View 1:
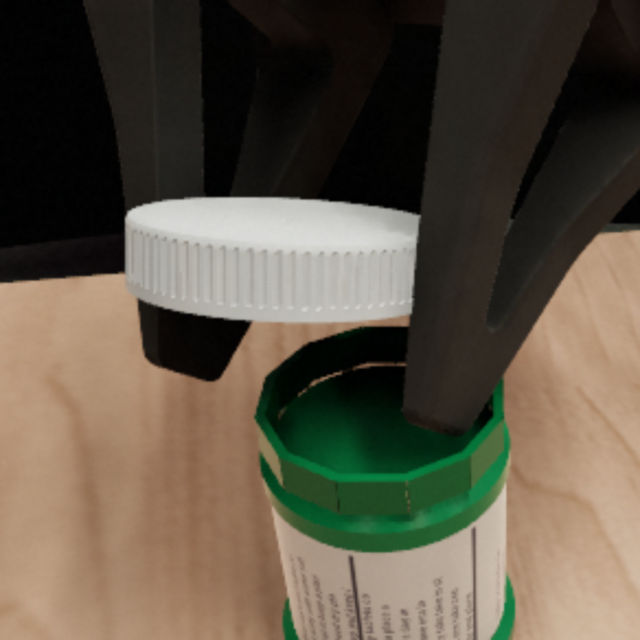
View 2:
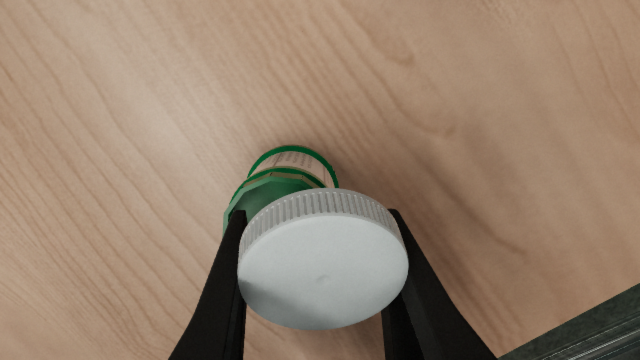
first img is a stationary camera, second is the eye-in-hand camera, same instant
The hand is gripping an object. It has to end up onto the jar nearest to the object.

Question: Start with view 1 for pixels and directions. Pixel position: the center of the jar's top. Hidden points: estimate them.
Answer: (382, 396)

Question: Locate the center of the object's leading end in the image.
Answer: (290, 286)

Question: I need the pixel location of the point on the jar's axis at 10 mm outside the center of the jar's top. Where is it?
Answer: (378, 339)

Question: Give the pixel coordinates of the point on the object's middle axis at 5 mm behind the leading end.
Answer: (290, 249)

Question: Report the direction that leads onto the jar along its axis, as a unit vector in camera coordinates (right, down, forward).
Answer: [-0.03, 0.77, 0.63]

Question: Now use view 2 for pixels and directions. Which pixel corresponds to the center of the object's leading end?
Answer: (321, 252)

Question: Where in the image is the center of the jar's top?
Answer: (280, 233)

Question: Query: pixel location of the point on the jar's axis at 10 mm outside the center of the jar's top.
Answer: (276, 247)

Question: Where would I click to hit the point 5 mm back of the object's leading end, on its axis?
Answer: (322, 267)

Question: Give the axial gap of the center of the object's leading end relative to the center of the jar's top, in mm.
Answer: 16

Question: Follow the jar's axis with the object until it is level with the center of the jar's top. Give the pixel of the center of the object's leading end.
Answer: (321, 229)

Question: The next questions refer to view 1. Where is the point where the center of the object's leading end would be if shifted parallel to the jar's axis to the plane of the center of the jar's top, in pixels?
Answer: (303, 380)

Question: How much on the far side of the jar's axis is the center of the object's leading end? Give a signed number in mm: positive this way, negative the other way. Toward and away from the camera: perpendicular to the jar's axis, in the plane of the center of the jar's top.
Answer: 6

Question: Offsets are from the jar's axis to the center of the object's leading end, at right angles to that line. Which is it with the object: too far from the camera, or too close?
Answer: Too far from the camera, 6 mm.

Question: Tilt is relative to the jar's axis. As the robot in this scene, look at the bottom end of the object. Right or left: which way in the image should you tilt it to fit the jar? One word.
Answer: right

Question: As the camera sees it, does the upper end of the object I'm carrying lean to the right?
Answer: Yes

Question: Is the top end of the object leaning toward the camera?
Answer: No

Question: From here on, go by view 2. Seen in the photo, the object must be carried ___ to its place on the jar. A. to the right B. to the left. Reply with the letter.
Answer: B

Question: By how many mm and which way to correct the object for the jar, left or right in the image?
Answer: 12 mm left
